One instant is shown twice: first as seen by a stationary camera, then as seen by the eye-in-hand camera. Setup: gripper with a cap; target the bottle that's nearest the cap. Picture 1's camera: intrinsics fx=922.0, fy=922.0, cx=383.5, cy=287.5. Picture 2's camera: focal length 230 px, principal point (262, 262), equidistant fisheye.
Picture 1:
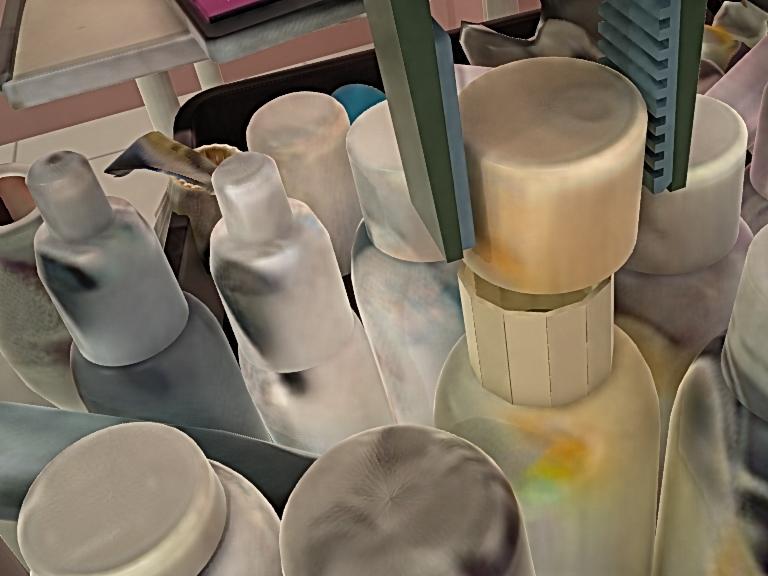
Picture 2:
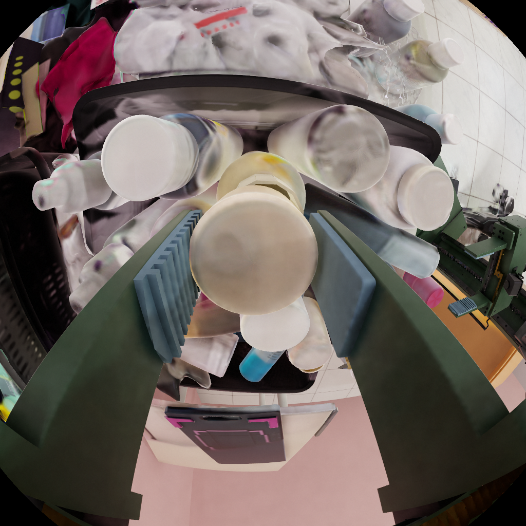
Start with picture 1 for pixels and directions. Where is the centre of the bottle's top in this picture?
(534, 263)
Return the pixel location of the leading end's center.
(543, 230)
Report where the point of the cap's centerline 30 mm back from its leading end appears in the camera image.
(543, 118)
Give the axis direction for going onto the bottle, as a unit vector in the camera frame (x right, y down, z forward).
[0.16, 0.74, 0.65]
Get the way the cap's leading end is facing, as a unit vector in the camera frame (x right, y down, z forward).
[0.13, 0.69, 0.71]
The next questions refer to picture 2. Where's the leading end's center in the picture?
(254, 232)
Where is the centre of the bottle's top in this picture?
(265, 219)
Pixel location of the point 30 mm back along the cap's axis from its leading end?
(255, 259)
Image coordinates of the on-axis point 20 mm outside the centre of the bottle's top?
(268, 235)
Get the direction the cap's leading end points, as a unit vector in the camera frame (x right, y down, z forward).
[-0.04, -0.39, 0.92]
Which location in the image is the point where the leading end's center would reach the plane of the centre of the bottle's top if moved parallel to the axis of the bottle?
(254, 229)
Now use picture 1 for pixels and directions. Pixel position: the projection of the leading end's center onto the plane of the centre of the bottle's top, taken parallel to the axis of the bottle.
(544, 245)
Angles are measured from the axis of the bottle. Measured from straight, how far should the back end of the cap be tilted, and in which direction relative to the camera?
4°, away from the camera
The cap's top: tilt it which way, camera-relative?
Away from the camera.
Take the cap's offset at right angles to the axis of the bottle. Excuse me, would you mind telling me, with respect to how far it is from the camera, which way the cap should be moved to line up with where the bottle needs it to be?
Nearer the camera
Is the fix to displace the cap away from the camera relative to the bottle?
No
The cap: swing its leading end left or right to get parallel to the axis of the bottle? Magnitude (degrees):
Right, 2°
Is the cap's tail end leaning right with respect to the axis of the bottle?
Yes
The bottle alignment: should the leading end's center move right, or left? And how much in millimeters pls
Left, 2.4 mm
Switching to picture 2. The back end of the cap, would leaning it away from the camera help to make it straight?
Yes
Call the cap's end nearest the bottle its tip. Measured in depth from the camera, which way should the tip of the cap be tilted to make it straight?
Toward the camera
